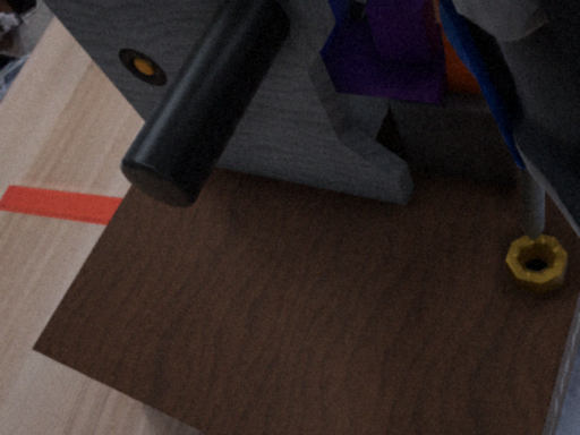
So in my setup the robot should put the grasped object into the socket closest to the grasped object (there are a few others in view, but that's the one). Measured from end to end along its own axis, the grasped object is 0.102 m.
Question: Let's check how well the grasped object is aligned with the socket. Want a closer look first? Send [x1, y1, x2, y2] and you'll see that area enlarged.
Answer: [460, 180, 580, 300]
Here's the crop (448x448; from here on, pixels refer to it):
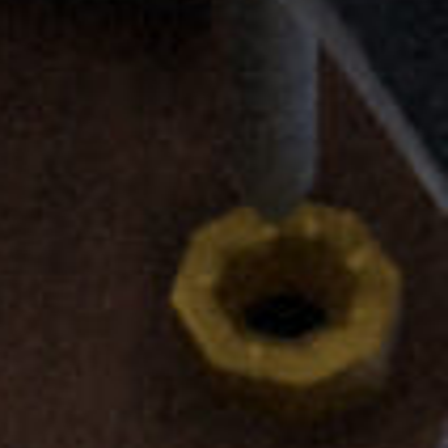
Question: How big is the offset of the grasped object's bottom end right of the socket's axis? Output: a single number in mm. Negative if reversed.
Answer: -0.5
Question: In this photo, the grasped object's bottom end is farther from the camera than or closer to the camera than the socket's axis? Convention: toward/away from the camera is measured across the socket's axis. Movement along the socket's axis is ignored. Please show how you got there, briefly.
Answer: Bottom at (273, 216), socket at (283, 288)
Gap along the axis ≈ 1.1 mm
Pushed straight in, it lands at (273, 223)
Its miss has a component of 65.2 px farther from the camera
Scale that way ≈ 11.21 px/mm
Offset = 65.2 / 11.21 = 5.8 mm
Answer: Farther
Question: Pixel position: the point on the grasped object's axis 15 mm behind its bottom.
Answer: (271, 120)
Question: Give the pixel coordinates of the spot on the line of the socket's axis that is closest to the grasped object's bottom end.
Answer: (283, 281)
